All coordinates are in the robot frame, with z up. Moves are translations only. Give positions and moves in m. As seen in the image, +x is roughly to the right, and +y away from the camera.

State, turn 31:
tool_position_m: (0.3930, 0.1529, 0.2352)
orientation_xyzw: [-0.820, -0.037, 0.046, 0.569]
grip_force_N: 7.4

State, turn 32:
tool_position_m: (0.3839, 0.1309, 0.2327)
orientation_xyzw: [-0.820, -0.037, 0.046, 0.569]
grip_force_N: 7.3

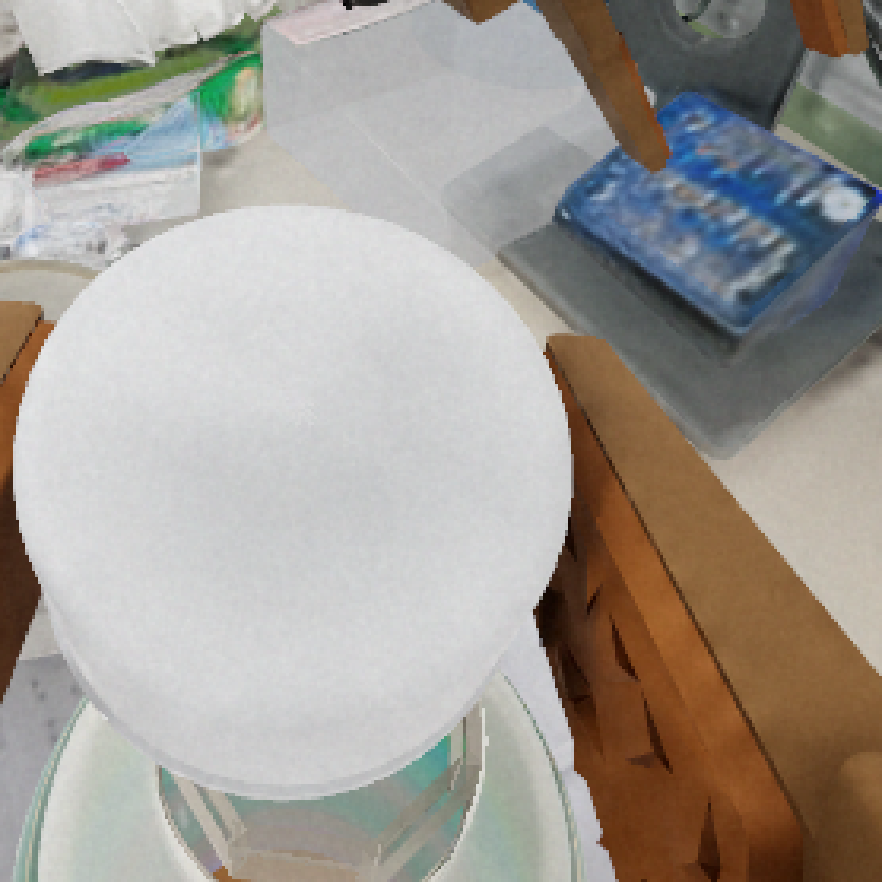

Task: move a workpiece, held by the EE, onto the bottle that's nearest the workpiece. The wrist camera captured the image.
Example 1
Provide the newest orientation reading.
[-0.820, -0.037, 0.046, 0.569]

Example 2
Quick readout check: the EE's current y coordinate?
0.1309 m

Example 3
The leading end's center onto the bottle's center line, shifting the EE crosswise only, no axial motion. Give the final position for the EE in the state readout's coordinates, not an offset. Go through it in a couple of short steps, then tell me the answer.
Now at (0.3839, 0.1309, 0.2327)
Move by (0.0034, -0.0022, 0.0000)
x: 0.3839 + 0.0034 = 0.3873
y: 0.1309 - 0.0022 = 0.1287
z: 0.2327 + 0.0000 = 0.2327
Final answer: (0.3873, 0.1287, 0.2327)

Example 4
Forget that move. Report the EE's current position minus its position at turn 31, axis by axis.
(-0.0091, -0.0220, -0.0025)
